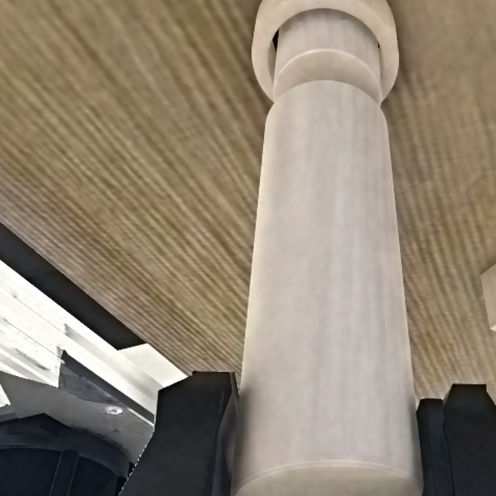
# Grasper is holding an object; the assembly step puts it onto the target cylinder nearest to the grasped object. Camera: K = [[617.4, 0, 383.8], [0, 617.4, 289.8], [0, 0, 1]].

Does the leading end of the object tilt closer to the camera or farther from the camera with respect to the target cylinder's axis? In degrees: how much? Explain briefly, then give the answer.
Leading end at [327, 133]
50 mm back along its center line: [326, 295]
If it were straight, that would be at [324, 296]
The difference has a component of 1.6 px closer to the camera
At about 3.15 px/mm, that's 1.6 / 3.15 = 0.5 mm
Its rear end leans asin(0.5 / 50) = 1° that way, so its leading end points farther from the camera
Answer: 1° farther
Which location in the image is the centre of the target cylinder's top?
[327, 99]
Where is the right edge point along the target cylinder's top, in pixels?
[382, 102]
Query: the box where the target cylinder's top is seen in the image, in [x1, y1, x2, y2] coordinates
[272, 49, 381, 143]
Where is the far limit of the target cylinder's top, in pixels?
[326, 143]
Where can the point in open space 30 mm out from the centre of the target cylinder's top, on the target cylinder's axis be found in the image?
[326, 175]
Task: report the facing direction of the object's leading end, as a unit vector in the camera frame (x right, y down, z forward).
[-0.06, -0.78, 0.62]
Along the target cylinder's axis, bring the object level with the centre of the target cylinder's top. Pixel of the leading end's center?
[327, 89]
